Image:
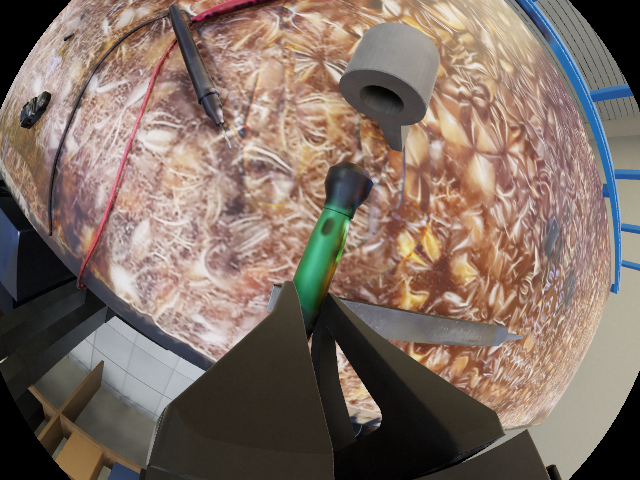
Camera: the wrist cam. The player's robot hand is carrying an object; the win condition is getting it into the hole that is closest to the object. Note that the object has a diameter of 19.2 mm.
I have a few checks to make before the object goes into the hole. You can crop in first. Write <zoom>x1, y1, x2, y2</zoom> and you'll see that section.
<zoom>190, 0, 580, 390</zoom>
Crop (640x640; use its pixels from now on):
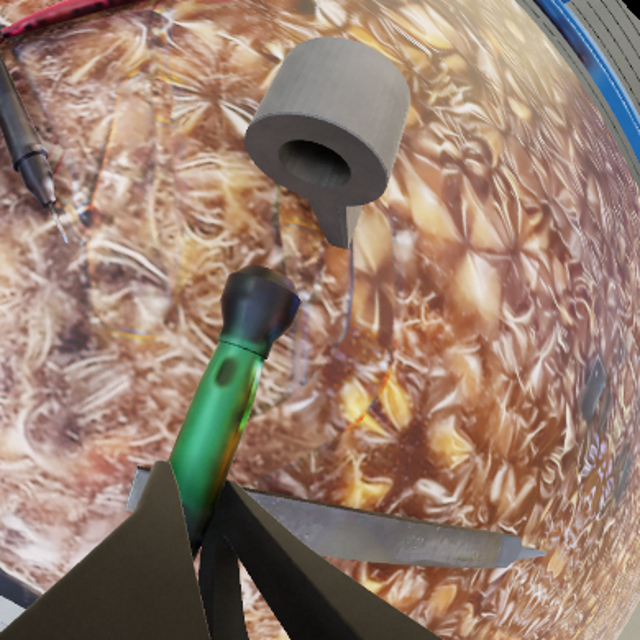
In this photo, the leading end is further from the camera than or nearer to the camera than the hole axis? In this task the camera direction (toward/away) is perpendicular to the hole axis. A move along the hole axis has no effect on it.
Nearer
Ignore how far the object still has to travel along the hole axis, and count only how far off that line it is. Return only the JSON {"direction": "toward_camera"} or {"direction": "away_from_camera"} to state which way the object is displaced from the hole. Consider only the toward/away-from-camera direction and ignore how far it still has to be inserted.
{"direction": "toward_camera"}
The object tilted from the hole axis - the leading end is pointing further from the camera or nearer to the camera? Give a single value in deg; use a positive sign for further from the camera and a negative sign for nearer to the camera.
0.8
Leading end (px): (269, 276)
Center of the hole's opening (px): (314, 164)
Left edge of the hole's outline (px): (278, 150)
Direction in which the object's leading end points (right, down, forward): [0.35, -0.94, -0.04]
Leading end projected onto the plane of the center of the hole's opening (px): (318, 156)
